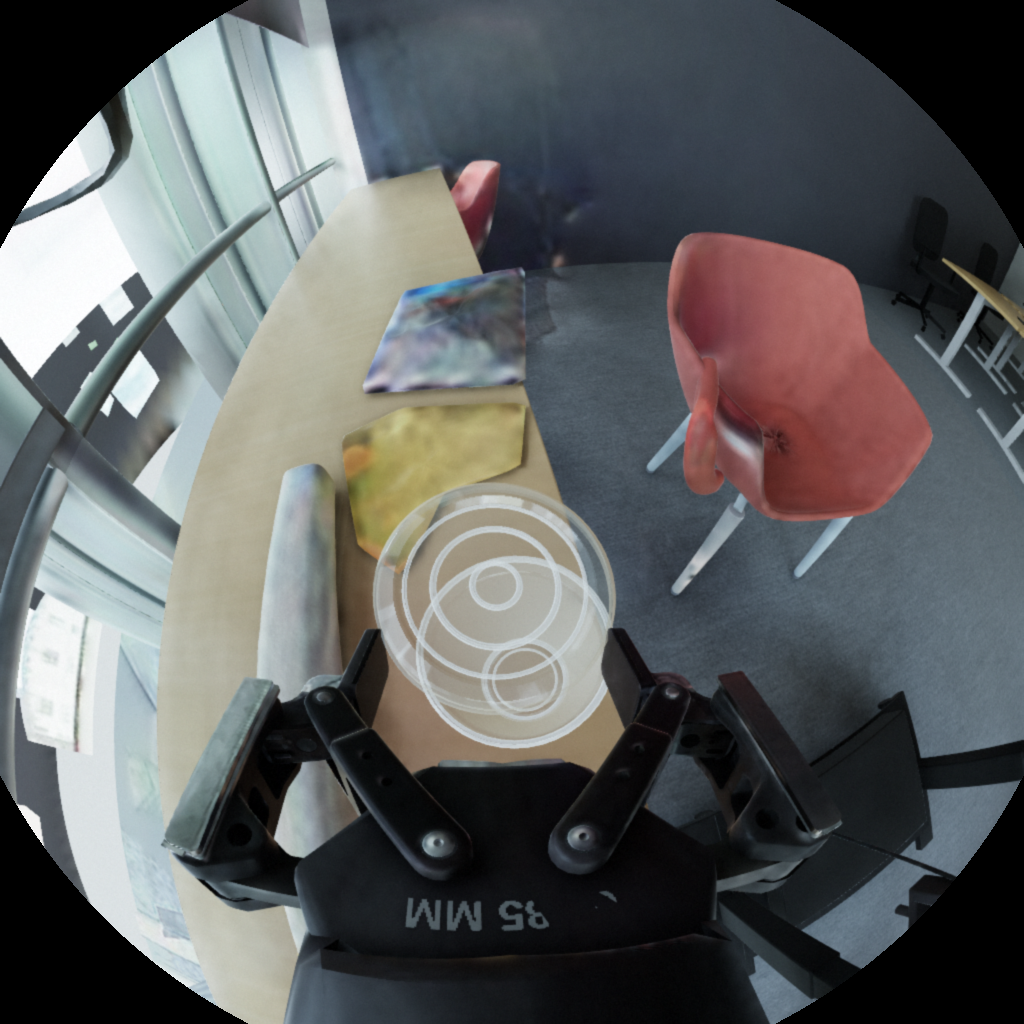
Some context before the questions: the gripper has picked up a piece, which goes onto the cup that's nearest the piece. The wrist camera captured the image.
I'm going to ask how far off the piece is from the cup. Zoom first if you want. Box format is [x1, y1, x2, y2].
[320, 480, 690, 850]
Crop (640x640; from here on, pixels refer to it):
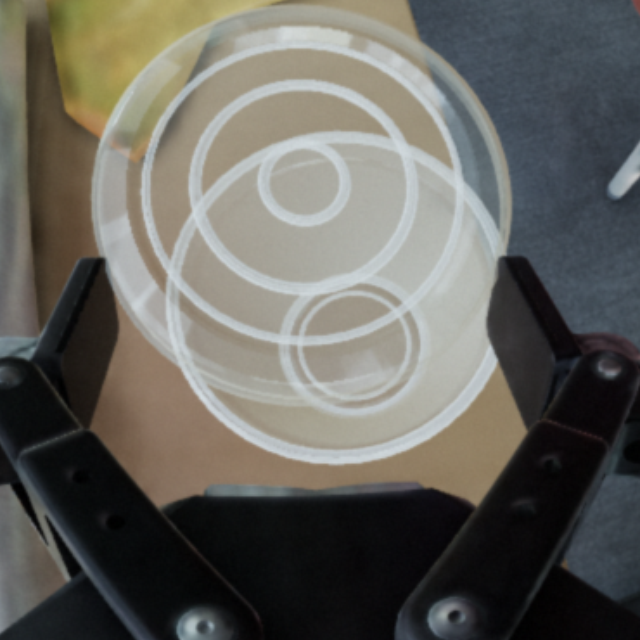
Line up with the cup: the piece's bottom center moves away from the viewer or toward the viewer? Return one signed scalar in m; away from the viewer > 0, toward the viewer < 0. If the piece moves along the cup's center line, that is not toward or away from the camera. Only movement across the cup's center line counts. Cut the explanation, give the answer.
-0.0170
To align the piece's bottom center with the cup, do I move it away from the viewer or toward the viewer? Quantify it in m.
Toward, 0.0170 m
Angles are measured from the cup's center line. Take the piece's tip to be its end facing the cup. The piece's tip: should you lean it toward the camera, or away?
toward
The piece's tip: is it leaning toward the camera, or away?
away
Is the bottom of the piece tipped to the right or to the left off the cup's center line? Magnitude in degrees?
Left, 9 degrees
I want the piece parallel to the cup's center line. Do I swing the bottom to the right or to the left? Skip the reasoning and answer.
Right
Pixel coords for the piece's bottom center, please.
(302, 193)
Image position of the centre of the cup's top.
(334, 288)
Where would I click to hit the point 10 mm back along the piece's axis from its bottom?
(305, 178)
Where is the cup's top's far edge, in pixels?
(281, 139)
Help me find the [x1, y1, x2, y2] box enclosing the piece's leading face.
[94, 16, 505, 405]
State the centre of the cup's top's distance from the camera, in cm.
18.3 cm
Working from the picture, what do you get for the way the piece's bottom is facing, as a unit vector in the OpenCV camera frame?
[-0.09, 0.50, 0.86]
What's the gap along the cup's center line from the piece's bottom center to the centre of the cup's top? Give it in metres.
Unclear when looking along the axis: probably 0.0220 to 0.0420 m. A look from the side would settle it.
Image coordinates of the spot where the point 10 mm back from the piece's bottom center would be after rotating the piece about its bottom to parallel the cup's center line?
(297, 177)
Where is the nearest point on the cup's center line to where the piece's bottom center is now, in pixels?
(324, 261)
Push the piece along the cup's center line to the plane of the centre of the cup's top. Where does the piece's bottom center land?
(316, 231)
